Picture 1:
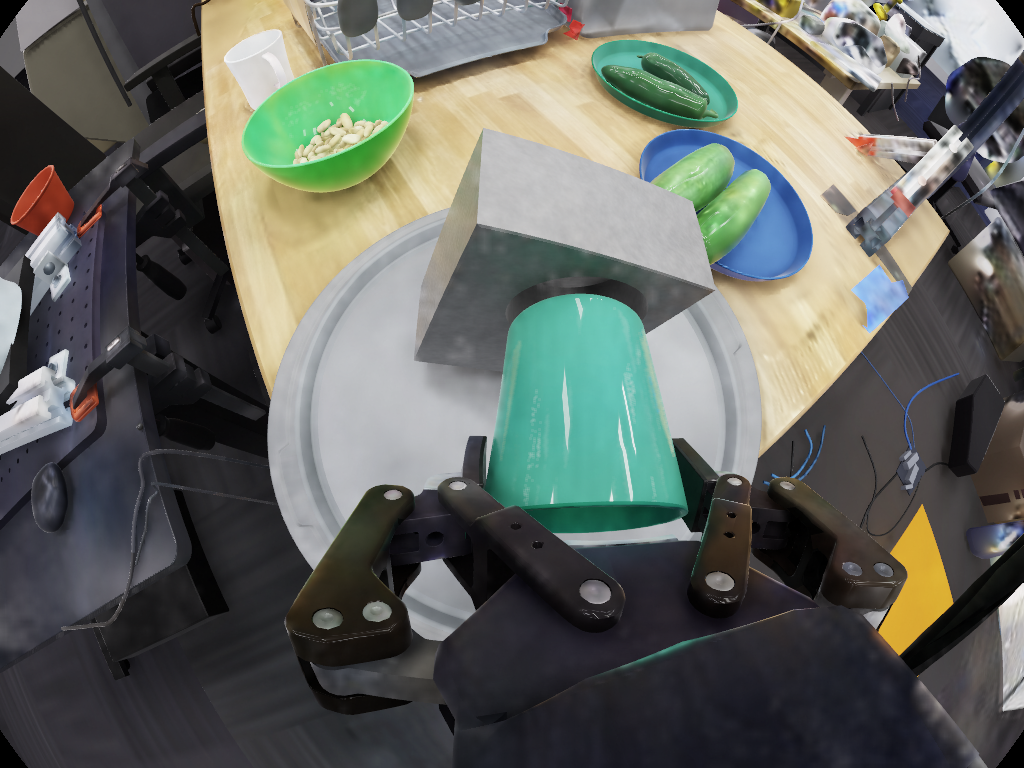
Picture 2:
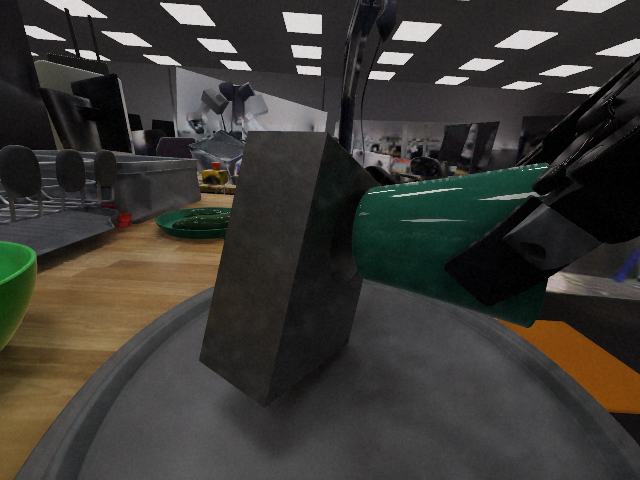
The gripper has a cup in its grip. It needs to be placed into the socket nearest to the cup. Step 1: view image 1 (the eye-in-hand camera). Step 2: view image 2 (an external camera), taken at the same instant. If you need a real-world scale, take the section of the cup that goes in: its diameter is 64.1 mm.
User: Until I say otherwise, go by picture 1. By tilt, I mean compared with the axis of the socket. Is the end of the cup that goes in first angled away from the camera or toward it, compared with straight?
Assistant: away
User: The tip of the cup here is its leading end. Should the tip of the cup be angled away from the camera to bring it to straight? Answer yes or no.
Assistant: no
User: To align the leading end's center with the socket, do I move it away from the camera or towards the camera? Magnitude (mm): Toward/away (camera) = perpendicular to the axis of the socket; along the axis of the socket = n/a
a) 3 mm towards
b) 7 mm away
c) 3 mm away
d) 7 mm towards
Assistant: b
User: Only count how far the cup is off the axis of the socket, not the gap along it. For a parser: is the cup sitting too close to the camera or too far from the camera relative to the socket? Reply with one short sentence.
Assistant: It is too close to the camera.
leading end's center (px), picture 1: (576, 329)
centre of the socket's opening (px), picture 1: (577, 314)
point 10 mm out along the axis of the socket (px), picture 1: (578, 334)
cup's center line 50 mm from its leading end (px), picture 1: (581, 440)
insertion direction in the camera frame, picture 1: [0.00, -0.95, 0.30]
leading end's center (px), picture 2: (368, 232)
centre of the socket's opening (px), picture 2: (353, 238)
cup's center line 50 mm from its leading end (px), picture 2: (456, 240)
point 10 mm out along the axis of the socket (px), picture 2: (367, 241)
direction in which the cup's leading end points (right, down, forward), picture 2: [-0.84, -0.10, 0.54]
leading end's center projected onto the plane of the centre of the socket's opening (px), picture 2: (353, 229)
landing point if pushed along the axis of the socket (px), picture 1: (575, 306)
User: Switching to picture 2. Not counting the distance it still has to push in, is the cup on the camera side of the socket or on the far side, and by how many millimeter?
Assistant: On the camera side, 4 mm.
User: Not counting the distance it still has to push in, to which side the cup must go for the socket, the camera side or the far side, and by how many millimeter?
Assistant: To the far side, 4 mm.
